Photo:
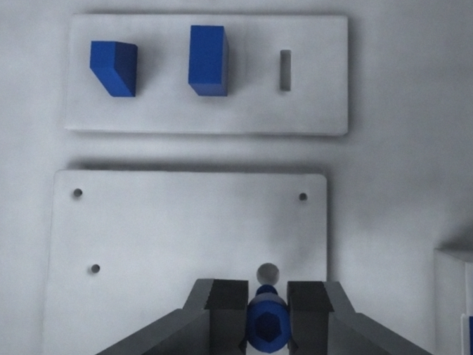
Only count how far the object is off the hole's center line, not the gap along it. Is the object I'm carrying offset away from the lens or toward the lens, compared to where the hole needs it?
It's offset away from the lens.

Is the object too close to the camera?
No.

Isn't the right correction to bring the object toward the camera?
Yes

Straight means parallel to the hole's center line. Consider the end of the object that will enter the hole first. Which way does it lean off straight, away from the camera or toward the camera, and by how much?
Away from the camera, 7°

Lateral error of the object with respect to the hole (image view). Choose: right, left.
Left

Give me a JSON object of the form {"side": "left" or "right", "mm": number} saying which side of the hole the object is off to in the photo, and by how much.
{"side": "left", "mm": 1}
